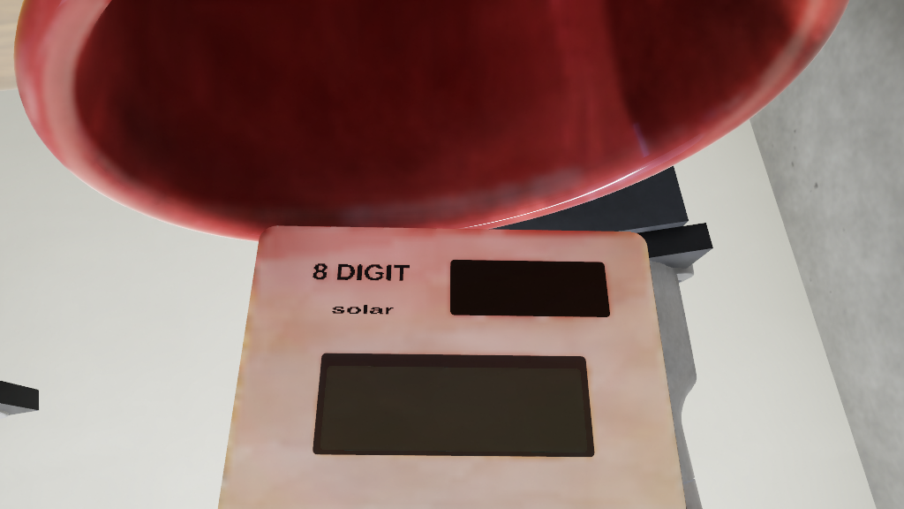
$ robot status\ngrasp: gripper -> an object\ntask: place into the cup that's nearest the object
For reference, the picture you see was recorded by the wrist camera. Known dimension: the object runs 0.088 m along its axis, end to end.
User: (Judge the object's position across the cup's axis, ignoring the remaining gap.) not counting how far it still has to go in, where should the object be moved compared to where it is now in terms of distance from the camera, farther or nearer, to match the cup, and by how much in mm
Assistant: nearer, 22 mm

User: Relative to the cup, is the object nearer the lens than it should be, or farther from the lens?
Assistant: Farther

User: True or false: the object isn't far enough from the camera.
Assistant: False

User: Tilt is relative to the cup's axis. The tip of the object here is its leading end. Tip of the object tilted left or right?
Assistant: Right

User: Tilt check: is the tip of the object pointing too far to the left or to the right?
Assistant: right

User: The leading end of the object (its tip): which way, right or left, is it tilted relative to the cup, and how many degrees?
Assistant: Right, 10°

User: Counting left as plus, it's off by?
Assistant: 2 mm

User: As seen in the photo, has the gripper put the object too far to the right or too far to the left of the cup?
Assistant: It has put it too far to the left.

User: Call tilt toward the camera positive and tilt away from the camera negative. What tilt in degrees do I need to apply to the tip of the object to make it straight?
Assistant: +15°
